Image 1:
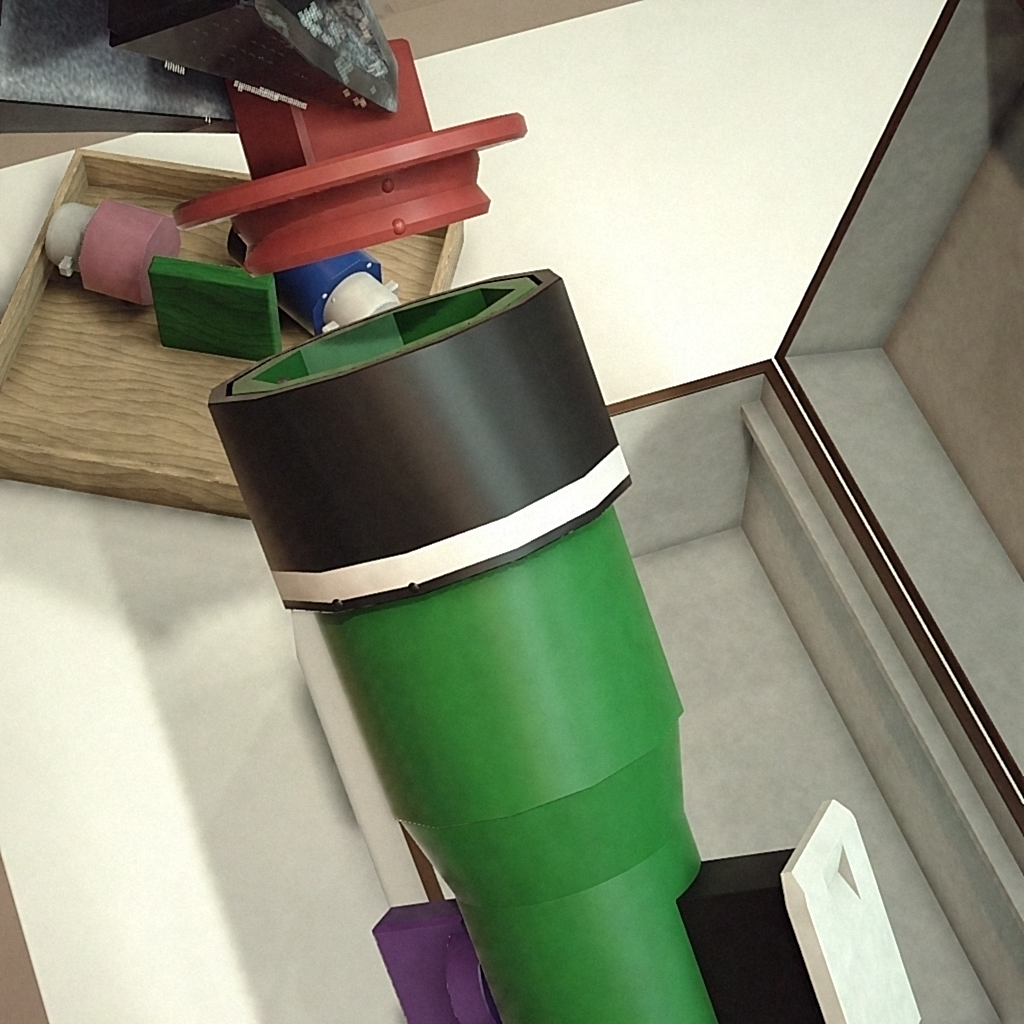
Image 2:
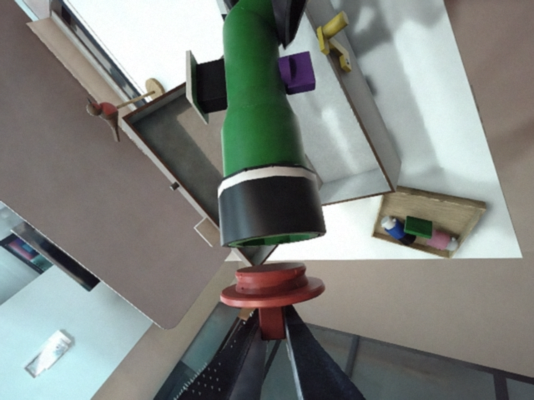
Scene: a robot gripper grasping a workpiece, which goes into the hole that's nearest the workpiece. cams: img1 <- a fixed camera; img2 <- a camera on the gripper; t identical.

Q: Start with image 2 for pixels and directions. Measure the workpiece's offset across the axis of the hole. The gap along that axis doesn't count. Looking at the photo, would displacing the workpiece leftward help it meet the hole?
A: No

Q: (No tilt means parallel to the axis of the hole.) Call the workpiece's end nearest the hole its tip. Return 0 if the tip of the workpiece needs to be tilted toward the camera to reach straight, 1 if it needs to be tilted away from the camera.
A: 1

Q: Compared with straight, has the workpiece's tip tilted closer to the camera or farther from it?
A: Closer to the camera.

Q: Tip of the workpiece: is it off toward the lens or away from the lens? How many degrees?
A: Toward the lens, 6°
